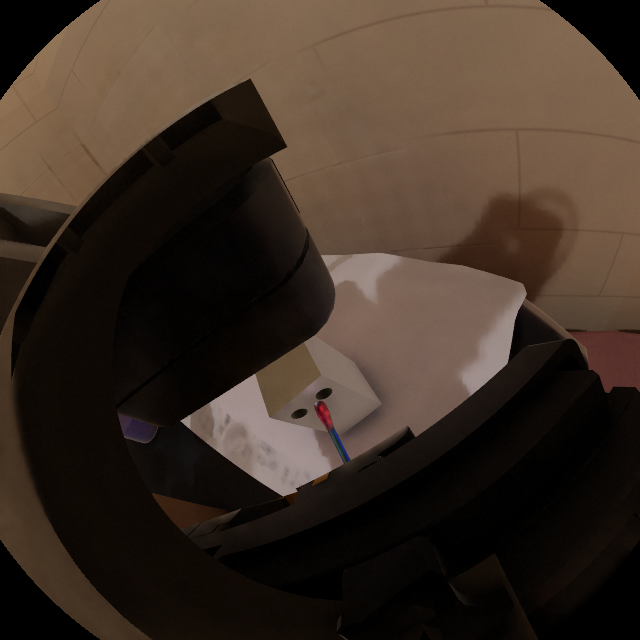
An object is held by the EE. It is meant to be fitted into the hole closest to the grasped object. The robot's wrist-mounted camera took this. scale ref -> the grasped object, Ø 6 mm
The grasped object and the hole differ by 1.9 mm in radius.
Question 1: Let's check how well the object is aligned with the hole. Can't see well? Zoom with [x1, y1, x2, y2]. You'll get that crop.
[260, 360, 360, 460]
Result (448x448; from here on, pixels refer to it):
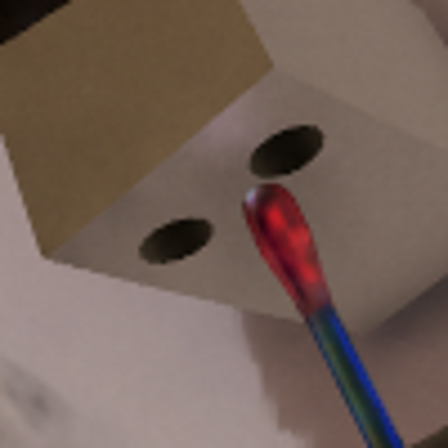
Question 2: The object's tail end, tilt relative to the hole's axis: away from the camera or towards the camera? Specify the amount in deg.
1.2 degrees towards
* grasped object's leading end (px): (259, 187)
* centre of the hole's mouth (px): (286, 152)
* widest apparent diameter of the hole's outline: 82 px
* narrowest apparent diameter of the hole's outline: 42 px
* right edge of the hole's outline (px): (324, 133)
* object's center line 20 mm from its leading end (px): (329, 332)
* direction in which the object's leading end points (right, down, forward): [-0.37, -0.58, 0.72]
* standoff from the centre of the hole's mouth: 4 mm
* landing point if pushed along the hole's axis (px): (245, 159)
